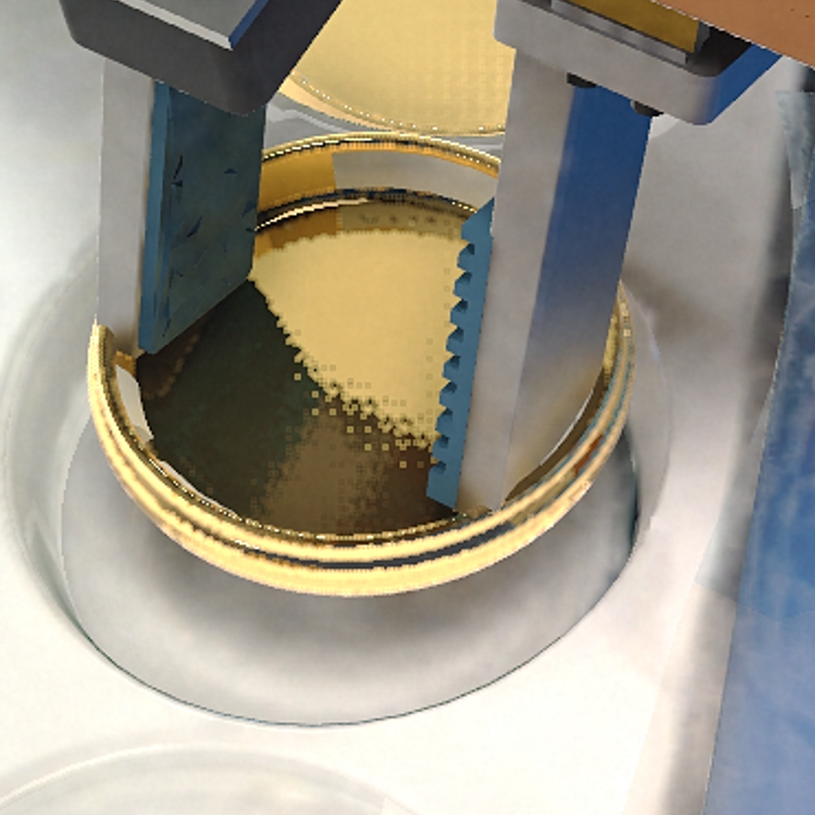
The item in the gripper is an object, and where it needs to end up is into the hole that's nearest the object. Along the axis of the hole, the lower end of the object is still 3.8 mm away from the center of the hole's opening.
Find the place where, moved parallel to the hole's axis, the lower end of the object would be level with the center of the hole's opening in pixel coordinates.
(367, 400)
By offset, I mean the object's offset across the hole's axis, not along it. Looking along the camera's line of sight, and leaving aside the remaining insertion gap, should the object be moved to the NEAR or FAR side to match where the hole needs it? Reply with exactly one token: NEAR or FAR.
NEAR
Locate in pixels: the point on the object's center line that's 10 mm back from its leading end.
(359, 333)
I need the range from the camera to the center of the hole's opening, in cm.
46.6 cm
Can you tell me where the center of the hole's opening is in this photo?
(333, 425)
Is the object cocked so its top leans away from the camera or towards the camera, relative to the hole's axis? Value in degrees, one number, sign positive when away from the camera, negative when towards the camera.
1
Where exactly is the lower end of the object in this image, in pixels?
(365, 382)
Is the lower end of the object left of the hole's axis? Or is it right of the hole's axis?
right
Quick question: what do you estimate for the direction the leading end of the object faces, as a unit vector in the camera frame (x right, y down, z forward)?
[0.00, 0.60, 0.80]
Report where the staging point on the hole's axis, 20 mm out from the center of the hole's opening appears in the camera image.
(320, 329)
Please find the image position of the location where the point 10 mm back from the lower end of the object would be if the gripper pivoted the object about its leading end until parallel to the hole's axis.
(359, 334)
